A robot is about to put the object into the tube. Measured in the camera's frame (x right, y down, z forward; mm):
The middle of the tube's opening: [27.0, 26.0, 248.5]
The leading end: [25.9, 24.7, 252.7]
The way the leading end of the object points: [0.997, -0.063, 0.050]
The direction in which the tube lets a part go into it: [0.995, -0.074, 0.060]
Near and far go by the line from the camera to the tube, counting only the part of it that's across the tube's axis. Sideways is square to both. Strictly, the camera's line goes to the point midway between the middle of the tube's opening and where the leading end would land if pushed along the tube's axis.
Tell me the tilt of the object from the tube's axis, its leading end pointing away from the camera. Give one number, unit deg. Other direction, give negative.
-1
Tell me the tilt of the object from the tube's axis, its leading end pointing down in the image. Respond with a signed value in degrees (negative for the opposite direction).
1
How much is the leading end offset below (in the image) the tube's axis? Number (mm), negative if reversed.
-1.8
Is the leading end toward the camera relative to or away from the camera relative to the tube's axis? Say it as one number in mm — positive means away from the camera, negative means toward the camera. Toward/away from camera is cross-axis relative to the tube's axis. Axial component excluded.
4.1
